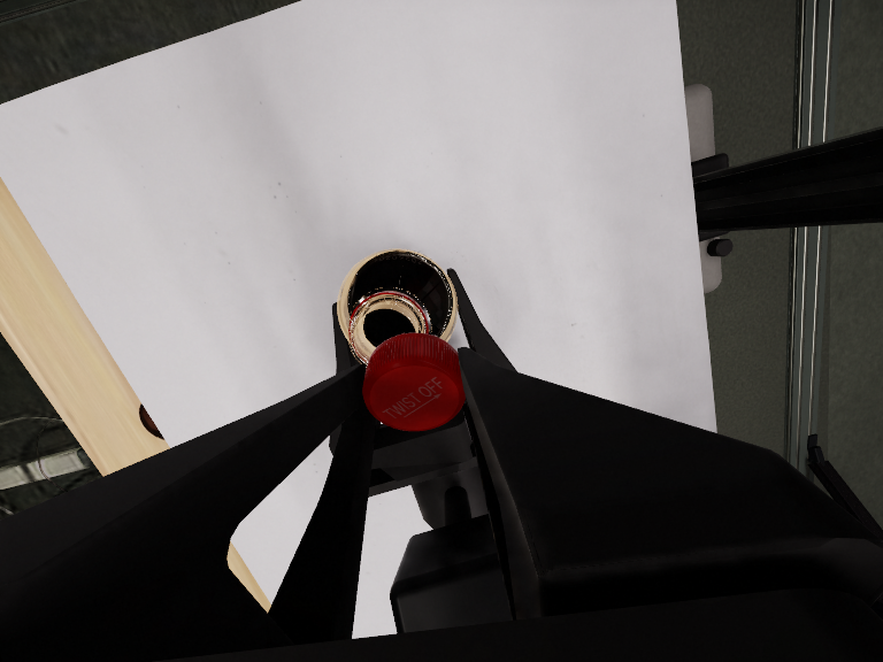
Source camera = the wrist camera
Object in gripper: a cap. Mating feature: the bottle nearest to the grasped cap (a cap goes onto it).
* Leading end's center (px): (415, 371)
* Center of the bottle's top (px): (385, 340)
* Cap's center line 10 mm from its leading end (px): (415, 393)
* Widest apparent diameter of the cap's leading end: 95 px
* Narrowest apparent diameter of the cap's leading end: 73 px
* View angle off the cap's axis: 41 deg
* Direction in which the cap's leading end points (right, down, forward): [-0.05, -0.55, 0.83]
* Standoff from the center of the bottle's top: 12 mm
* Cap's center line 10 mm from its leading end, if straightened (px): (414, 384)
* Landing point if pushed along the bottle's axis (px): (416, 358)

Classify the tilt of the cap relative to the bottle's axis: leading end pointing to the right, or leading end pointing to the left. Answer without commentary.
Left

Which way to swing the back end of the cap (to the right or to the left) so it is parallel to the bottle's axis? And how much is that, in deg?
4 deg left

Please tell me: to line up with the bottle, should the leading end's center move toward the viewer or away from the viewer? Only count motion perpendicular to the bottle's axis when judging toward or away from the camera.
Toward

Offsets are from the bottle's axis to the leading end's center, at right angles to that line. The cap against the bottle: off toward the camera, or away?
away

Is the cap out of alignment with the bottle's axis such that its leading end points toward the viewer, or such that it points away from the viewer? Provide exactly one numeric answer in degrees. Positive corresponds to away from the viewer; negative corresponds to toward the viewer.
-18

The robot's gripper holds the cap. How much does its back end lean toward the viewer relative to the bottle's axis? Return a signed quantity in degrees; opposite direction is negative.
-18
